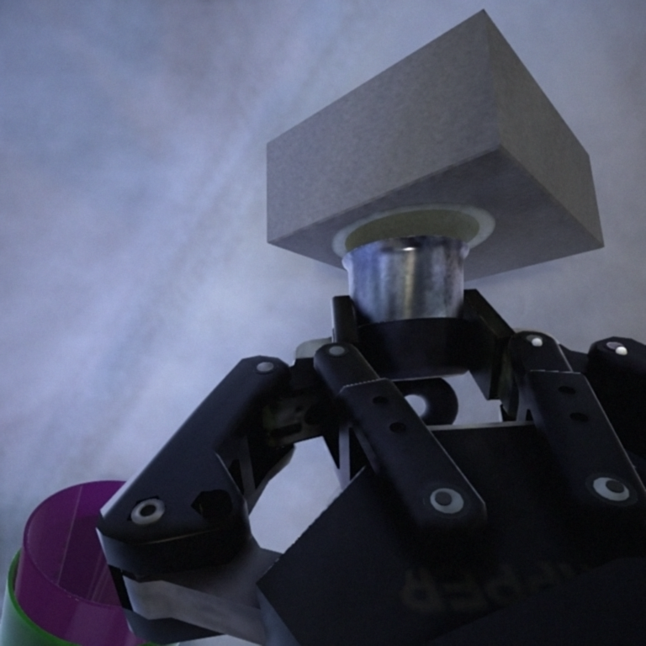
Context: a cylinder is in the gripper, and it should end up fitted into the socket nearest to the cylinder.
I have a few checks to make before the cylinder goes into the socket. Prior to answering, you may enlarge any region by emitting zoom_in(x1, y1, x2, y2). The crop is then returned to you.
zoom_in(250, 110, 580, 440)
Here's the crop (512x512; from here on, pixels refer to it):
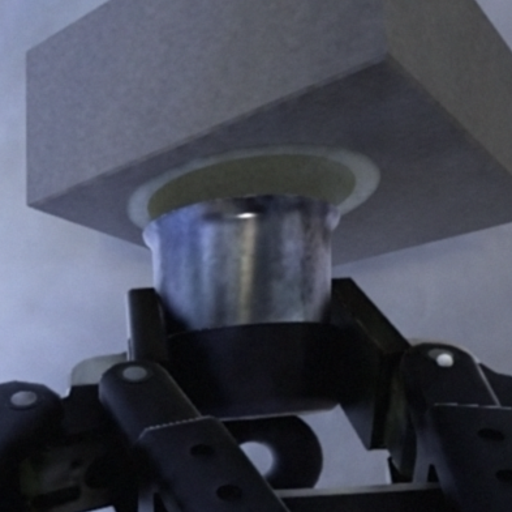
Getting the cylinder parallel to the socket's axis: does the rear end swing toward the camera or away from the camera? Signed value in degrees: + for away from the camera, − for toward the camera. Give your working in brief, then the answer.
Leading end at [239, 226]
30 mm back along its center line: [247, 362]
If it were straight, that would be at [248, 361]
The difference has a component of 1.2 px away from the camera
At about 0.83 px/mm, that's 1.2 / 0.83 = 1.4 mm
Its rear end leans asin(1.4 / 30) = 3° that way, so its leading end points toward the camera
=> -3
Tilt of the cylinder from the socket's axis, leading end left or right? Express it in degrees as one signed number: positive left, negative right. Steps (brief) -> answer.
Leading end at [239, 226]
30 mm back along its center line: [247, 362]
If it were straight, that would be at [248, 361]
The difference has a component of 1.9 px left
At about 4.79 px/mm, that's 1.9 / 4.79 = 0.4 mm
Its rear end leans asin(0.4 / 30) = 1° that way, so its leading end points right
=> -1
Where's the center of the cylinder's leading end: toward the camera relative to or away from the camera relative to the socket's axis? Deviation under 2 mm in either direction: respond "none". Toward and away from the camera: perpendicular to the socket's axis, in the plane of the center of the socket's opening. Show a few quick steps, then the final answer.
Leading end at [239, 226], socket at [248, 200]
Gap along the axis ≈ 3.5 mm
Pushed straight in, it lands at [238, 211]
Its miss has a component of 10.7 px away from the camera
Scale that way ≈ 1.72 px/mm
Offset = 10.7 / 1.72 = 6.2 mm
=> away
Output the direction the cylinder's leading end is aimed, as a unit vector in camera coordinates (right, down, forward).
[-0.03, -0.98, 0.17]
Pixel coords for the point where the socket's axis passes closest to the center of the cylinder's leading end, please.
[250, 215]
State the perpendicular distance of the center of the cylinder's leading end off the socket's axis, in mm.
6.7 mm
